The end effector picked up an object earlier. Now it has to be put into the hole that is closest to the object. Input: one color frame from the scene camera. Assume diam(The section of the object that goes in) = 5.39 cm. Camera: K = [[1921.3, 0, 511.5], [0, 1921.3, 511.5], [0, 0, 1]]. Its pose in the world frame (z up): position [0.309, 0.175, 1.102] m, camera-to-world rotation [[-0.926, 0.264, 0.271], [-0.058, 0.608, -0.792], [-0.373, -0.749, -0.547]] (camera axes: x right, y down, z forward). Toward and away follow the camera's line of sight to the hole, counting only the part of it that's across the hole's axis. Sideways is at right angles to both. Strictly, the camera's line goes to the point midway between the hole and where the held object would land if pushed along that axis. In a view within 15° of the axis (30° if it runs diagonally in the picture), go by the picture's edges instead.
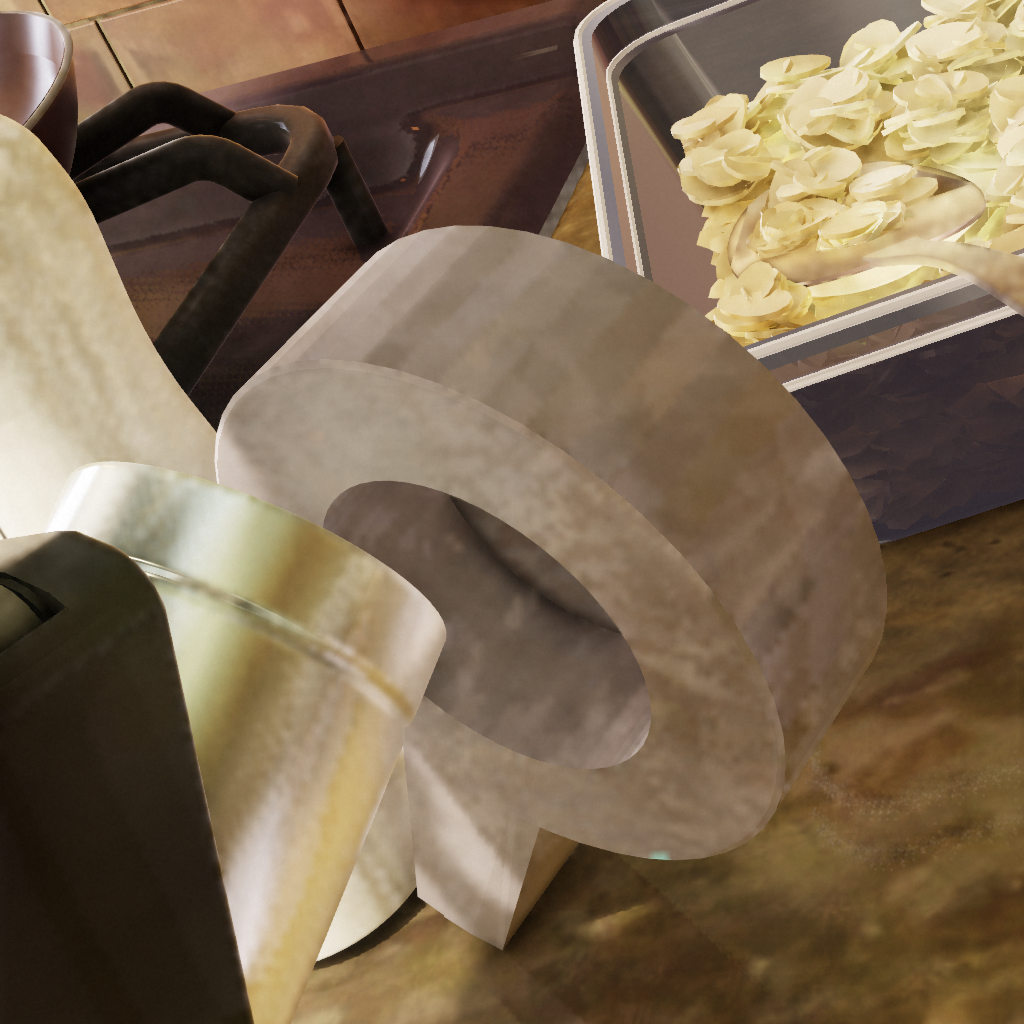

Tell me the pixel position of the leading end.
(259, 559)

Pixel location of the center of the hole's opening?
(481, 630)

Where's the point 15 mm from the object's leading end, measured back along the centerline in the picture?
(213, 661)

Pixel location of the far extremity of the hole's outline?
(418, 690)

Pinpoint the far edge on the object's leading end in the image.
(226, 597)

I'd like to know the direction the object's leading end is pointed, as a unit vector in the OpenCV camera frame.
[0.35, -0.88, 0.33]

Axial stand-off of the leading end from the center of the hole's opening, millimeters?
16 mm

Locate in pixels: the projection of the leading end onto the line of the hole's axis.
(417, 710)

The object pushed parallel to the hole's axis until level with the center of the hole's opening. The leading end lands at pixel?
(329, 483)

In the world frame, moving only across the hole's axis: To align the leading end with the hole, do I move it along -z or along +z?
-z

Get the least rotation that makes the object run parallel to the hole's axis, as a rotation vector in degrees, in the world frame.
[17, -11, -2]

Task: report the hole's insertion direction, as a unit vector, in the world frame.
[-0.54, -0.84, 0.00]

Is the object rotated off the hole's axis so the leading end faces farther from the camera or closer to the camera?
closer

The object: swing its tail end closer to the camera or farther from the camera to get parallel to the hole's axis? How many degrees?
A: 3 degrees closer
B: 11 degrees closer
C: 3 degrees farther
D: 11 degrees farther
B

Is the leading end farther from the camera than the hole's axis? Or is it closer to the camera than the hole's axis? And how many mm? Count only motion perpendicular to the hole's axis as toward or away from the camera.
closer, 4 mm

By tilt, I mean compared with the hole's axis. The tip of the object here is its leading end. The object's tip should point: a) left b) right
b

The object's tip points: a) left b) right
a
